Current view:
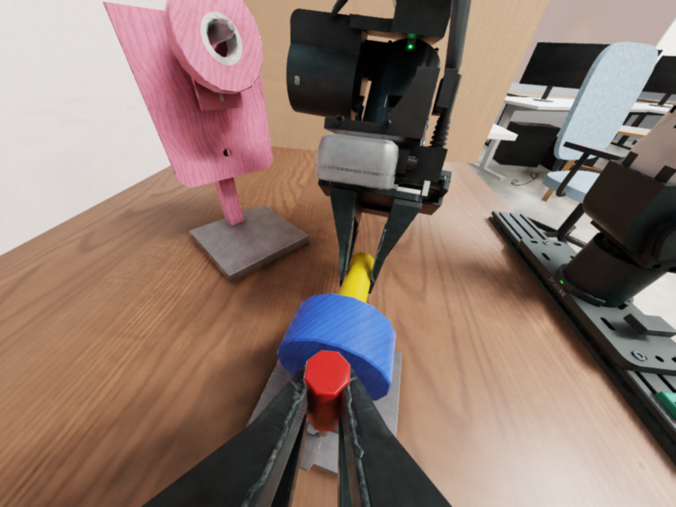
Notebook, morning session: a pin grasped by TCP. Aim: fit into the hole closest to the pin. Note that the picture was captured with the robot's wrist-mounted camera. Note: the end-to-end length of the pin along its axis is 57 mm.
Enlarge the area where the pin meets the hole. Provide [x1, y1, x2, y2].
[280, 400, 380, 500]
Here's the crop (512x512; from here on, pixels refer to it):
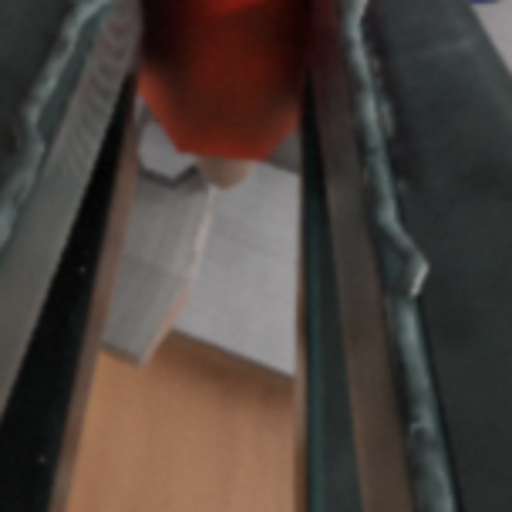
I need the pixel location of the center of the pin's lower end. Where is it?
(224, 173)
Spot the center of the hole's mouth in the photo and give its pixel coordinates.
(171, 126)
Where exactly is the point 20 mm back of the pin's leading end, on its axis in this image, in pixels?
(229, 84)
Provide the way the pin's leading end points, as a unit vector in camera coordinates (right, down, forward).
[-0.06, 0.82, 0.57]
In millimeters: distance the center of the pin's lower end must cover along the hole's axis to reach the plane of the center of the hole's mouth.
Unclear when looking along the axis: probably 0 to 15 mm. A look from the side would help.
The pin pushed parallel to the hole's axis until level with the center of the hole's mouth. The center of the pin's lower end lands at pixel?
(223, 183)
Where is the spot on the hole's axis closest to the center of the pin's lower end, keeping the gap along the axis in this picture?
(170, 115)
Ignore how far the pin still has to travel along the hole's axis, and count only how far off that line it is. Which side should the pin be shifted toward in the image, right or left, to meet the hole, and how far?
Left, 5 mm
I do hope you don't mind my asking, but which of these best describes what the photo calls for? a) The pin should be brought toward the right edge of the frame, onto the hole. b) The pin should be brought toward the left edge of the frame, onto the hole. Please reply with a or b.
b
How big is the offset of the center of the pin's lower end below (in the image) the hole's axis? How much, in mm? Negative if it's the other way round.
4
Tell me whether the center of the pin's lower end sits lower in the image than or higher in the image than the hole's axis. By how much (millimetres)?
4 mm lower
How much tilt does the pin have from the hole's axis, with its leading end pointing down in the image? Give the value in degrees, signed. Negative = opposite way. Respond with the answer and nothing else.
6
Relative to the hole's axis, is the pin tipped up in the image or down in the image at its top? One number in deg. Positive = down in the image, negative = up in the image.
-6
